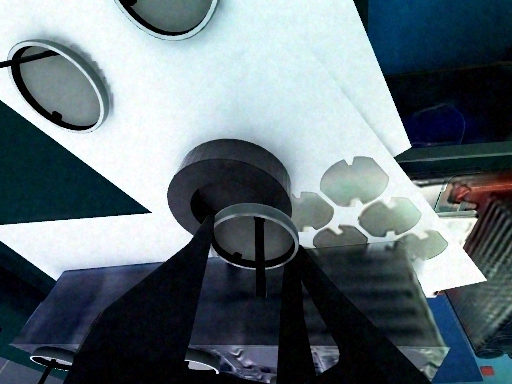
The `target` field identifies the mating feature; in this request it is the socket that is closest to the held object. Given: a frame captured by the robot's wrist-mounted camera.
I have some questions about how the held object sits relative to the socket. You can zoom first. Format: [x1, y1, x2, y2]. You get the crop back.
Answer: [160, 50, 440, 330]
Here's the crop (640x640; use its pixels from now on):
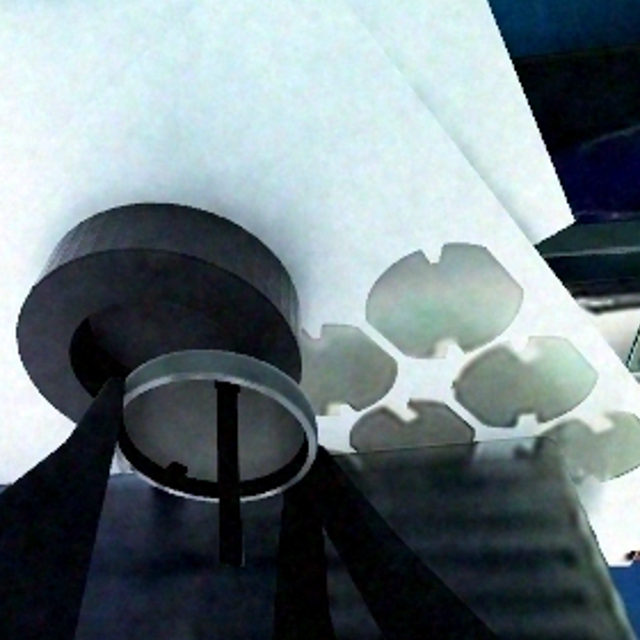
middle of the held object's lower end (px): [215, 414]
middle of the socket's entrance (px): [157, 369]
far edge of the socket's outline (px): [149, 424]
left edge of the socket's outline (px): [69, 352]
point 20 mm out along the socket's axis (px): [143, 425]
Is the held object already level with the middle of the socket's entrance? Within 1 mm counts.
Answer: no
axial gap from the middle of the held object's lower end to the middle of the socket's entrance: 22.0 mm
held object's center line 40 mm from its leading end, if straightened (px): [193, 581]
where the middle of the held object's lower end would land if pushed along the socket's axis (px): [223, 351]
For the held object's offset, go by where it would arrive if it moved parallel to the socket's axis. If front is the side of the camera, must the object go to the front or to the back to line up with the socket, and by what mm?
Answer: To the back, 11.7 mm.
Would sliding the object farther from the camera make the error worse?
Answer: No
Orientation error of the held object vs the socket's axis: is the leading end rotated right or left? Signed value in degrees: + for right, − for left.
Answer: 0
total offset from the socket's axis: 20.5 mm
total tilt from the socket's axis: 0 degrees
